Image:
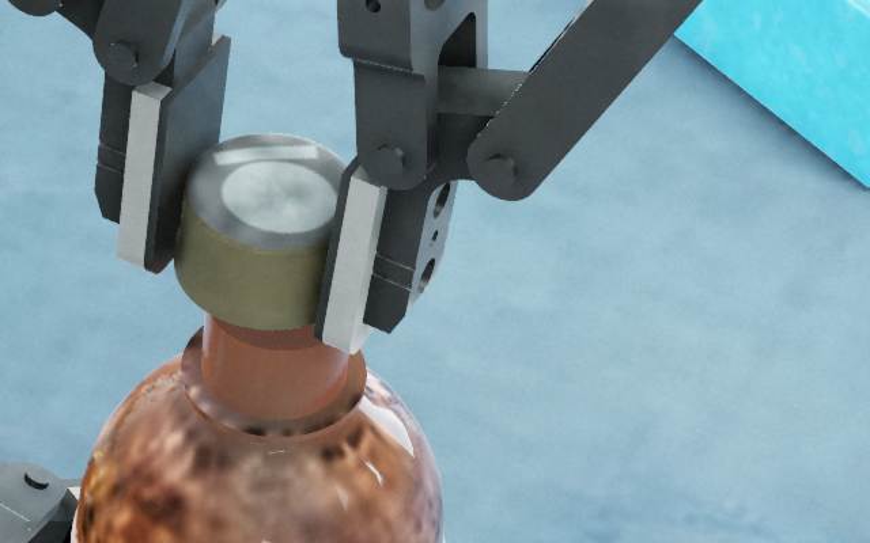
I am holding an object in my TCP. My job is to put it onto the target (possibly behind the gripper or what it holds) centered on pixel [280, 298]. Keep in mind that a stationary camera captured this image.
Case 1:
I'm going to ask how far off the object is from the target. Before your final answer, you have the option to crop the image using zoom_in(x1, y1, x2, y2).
zoom_in(130, 20, 460, 350)
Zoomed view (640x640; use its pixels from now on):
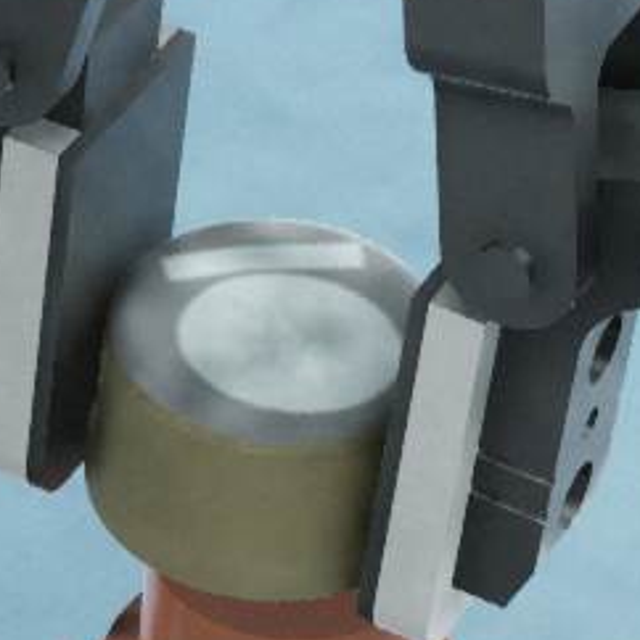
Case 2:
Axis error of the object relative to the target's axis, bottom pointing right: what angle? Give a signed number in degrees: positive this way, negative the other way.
-1
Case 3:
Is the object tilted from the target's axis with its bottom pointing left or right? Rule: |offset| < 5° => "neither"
neither
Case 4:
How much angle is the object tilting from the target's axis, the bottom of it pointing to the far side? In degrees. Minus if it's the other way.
0
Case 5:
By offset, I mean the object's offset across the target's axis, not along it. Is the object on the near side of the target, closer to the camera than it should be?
No
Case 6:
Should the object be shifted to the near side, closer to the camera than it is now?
Yes
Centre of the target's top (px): (291, 539)
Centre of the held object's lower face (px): (263, 478)
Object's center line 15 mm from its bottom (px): (276, 350)
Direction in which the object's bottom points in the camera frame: [-0.11, 0.73, 0.68]
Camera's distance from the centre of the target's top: 56.0 cm
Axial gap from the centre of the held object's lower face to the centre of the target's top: 0.0059 m
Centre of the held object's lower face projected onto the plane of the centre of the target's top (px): (259, 528)
